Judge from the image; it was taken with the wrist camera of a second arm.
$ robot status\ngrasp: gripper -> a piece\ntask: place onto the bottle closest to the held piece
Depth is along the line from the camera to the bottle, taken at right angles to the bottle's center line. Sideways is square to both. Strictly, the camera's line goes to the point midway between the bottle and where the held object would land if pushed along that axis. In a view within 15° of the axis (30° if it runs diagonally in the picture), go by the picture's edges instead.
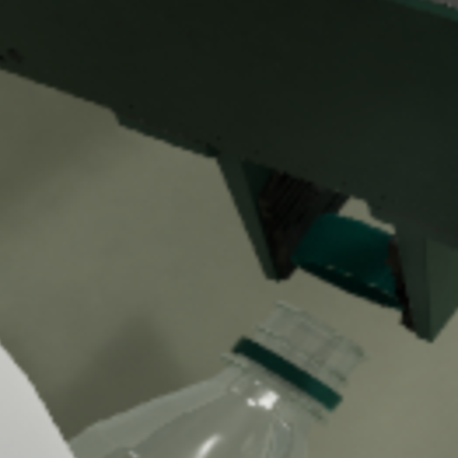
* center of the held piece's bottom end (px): [350, 284]
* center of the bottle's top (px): [323, 328]
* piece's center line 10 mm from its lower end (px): [374, 246]
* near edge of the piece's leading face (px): [355, 276]
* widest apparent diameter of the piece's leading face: 133 px
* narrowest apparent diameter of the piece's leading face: 18 px
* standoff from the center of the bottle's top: 11.1 mm
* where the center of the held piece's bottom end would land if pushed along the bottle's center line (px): [318, 323]

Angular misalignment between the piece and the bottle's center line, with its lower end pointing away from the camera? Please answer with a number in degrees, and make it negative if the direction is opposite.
-2
